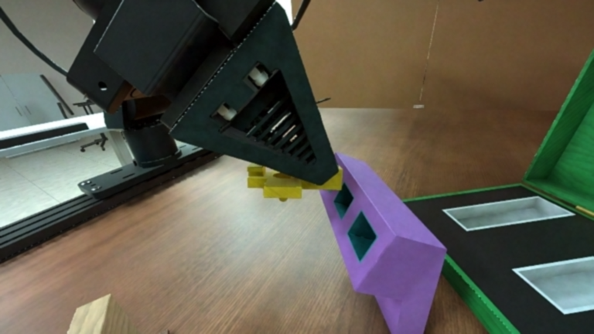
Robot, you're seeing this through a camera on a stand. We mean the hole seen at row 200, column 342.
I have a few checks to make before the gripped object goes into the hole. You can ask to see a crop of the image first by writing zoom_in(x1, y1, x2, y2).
zoom_in(230, 100, 420, 290)
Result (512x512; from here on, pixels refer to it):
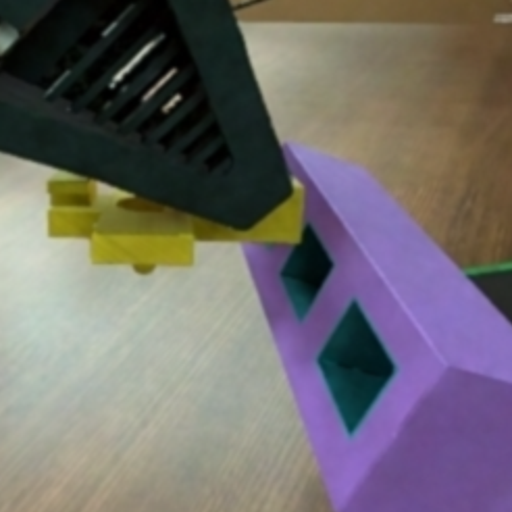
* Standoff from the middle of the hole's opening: 0.0083 m
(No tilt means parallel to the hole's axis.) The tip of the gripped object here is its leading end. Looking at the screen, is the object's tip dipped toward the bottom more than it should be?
No
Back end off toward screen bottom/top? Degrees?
Toward screen bottom, 16°
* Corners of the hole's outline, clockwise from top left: [308, 222], [334, 265], [300, 322], [279, 273]
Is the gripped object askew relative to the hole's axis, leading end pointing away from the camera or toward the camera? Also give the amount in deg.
Toward, 14 deg
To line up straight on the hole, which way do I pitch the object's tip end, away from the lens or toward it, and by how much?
Away from the lens, 14°
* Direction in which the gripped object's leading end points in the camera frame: [1.00, 0.02, 0.00]
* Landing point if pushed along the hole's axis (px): [326, 216]
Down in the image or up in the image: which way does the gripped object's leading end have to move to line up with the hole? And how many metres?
Down, 0.0136 m
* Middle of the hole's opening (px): [304, 270]
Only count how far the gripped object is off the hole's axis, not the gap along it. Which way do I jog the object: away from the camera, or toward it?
away
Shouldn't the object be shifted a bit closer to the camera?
No
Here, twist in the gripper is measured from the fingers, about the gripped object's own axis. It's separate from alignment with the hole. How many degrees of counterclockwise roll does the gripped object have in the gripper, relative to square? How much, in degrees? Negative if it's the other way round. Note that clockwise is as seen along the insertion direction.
+12
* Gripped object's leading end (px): [295, 206]
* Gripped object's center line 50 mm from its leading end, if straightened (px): [88, 138]
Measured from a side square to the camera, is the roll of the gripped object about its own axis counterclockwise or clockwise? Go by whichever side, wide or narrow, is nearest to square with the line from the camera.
Clockwise
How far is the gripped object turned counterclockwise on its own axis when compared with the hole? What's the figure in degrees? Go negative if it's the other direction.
+12
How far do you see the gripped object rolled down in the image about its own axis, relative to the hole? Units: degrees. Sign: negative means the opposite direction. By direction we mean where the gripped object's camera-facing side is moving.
-12
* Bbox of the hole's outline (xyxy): [279, 222, 334, 322]
